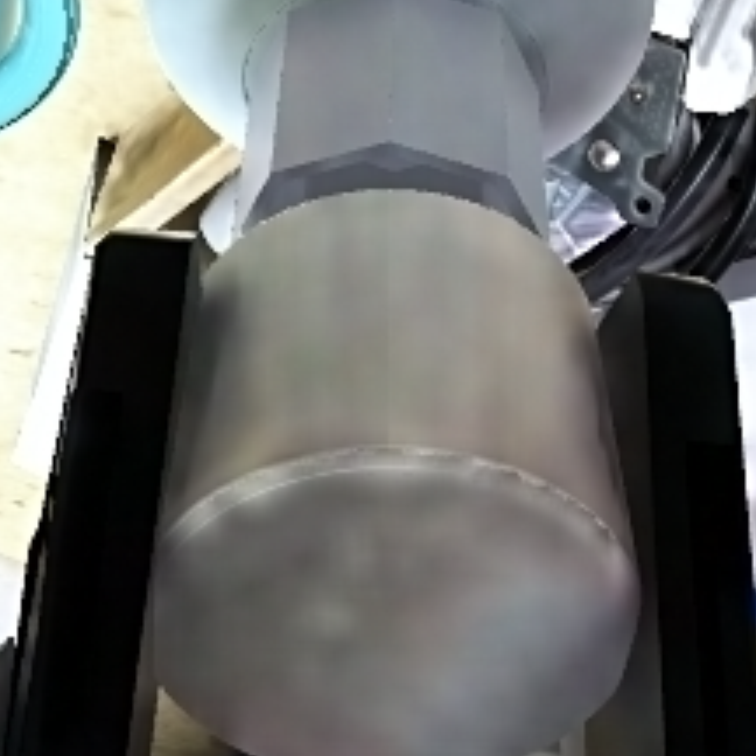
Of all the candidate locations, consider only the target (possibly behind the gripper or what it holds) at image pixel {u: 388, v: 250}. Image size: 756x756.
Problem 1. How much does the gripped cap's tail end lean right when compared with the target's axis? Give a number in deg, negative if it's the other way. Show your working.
Leading end at (389, 351)
20 mm back along its center line: (389, 565)
If it were straight, that would be at (380, 600)
The difference has a component of 7.0 px right
At about 14.85 px/mm, that's 7.0 / 14.85 = 0.5 mm
Its tail end leans asin(0.5 / 20) = 1° that way, so its leading end points left
Answer: +1
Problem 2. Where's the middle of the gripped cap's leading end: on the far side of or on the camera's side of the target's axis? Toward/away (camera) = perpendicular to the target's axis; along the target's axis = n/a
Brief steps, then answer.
Leading end at (389, 351), target at (388, 250)
Gap along the axis ≈ 11.2 mm
Pushed straight on, it lands at (393, 238)
Its miss has a component of 11.7 px towards the camera
Scale that way ≈ 7.43 px/mm
Offset = 11.7 / 7.43 = 1.6 mm
Answer: camera's side
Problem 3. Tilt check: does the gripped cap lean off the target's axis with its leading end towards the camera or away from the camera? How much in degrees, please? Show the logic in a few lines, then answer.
If it were straight, the gripped cap would be seen about 56° from end-on
It's seen about 44° from end-on
Its tail end leans 56 - 44 = 12° towards the camera, so its leading end points away from the camera
Answer: 12° away
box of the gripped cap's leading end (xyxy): [183, 187, 595, 493]
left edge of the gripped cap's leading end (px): (183, 346)
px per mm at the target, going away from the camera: 7.4
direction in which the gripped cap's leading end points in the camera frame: [0.01, -0.51, 0.86]
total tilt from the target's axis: 12°
